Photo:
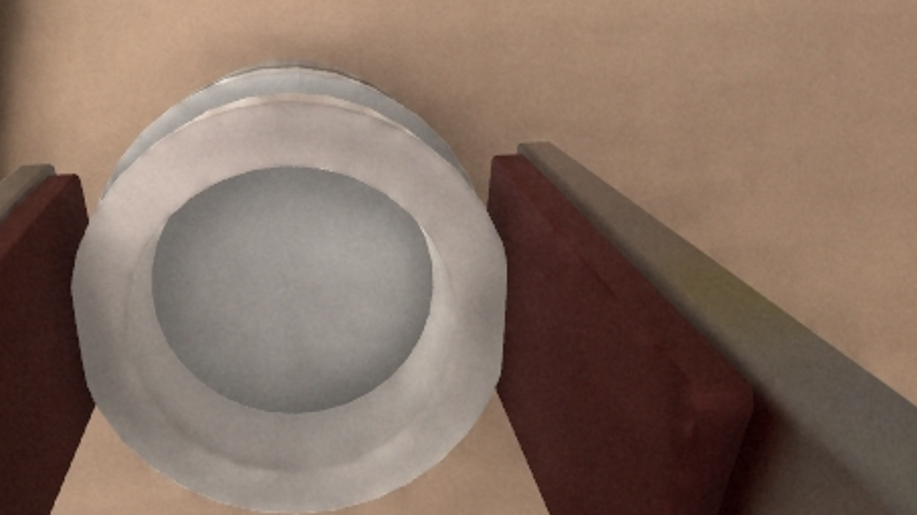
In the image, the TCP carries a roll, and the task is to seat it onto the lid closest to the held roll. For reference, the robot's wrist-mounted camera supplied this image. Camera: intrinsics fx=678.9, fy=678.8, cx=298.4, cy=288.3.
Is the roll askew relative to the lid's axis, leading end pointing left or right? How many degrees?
0°
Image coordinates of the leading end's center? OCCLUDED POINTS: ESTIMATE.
x=292, y=288
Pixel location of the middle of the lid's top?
x=290, y=284
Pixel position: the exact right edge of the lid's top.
x=492, y=286
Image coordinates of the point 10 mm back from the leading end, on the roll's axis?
x=291, y=320
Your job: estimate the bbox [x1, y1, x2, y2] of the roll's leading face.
[103, 94, 481, 449]
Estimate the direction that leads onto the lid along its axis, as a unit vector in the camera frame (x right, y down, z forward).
[-0.01, -0.34, 0.94]
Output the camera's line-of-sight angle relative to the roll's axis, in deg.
20
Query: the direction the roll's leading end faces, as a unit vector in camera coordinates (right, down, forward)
[0.00, -0.34, 0.94]
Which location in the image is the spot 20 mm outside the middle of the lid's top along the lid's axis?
x=289, y=356
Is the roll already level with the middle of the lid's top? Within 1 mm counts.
yes
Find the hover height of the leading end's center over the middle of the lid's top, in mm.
1
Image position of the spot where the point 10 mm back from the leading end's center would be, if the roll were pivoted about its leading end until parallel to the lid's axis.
x=292, y=320
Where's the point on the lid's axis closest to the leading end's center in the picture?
x=289, y=287
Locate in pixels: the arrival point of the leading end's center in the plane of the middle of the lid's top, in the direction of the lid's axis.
x=292, y=286
